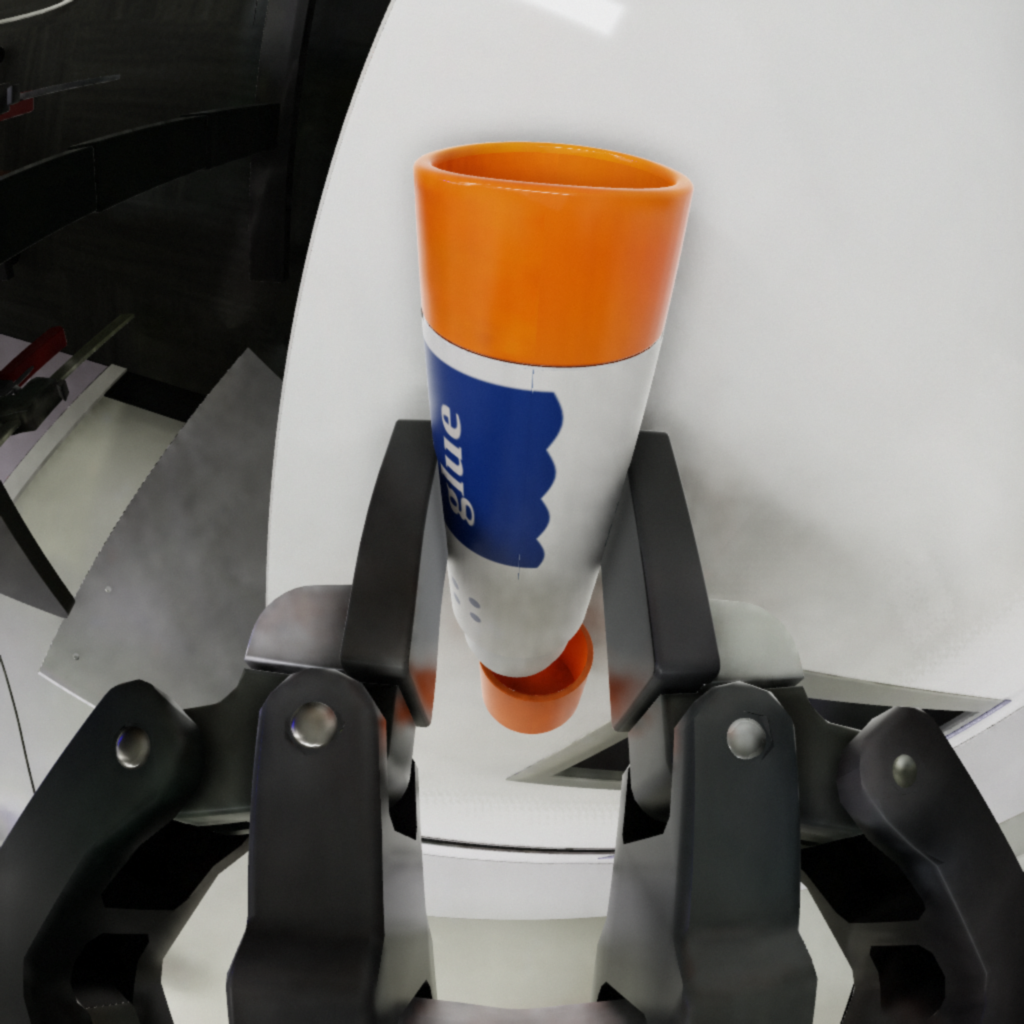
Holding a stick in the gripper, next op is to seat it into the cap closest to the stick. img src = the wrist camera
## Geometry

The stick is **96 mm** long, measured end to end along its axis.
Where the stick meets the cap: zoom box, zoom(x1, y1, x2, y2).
zoom(290, 270, 760, 740)
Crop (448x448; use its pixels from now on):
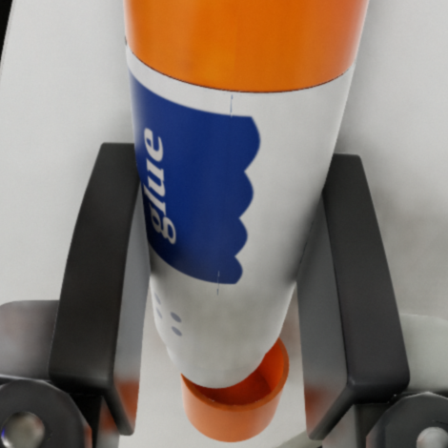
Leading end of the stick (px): [215, 347]
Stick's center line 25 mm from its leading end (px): [220, 291]
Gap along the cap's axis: 4.6 mm

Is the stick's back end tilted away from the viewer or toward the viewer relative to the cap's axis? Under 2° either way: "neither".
Toward
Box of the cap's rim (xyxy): [185, 319, 283, 405]
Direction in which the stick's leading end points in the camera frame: [-0.03, 0.65, 0.76]

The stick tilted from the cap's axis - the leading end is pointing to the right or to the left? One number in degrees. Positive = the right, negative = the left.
-1
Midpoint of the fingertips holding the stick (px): [228, 195]
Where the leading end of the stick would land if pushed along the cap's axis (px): [215, 357]
